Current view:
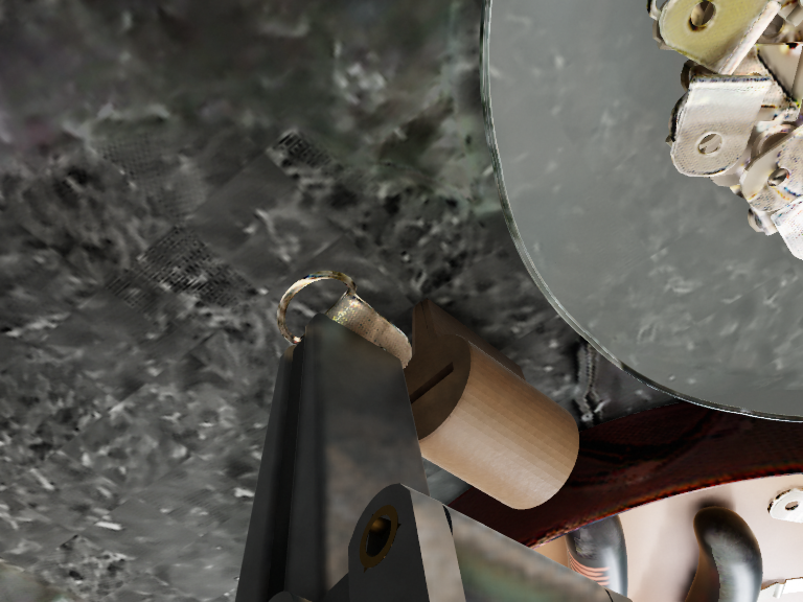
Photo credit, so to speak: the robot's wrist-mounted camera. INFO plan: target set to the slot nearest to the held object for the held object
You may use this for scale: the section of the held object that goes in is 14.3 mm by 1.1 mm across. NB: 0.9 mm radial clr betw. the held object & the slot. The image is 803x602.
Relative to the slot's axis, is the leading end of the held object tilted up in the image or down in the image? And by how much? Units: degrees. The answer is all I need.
Down, 5 degrees

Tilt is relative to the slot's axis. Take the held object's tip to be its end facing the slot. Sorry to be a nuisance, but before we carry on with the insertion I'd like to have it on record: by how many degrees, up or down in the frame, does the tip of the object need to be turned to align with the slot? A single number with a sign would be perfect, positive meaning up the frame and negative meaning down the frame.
+5°

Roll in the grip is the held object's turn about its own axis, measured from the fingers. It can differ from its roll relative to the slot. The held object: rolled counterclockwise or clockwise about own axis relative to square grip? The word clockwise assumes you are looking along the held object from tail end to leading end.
Counterclockwise

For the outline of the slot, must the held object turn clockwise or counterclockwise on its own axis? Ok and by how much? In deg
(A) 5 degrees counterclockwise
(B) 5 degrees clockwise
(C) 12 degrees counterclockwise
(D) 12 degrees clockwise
D

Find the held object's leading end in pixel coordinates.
x=399, y=372

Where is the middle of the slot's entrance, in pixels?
x=426, y=386

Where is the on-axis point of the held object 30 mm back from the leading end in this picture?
x=290, y=288

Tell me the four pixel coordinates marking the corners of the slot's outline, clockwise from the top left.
x=401, y=402, x=452, y=361, x=453, y=370, x=402, y=411

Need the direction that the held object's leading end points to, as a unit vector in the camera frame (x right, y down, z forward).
[0.70, 0.59, 0.41]

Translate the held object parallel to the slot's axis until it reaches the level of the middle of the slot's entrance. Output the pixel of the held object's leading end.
x=425, y=389

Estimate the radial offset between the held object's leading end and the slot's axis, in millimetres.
0.6 mm
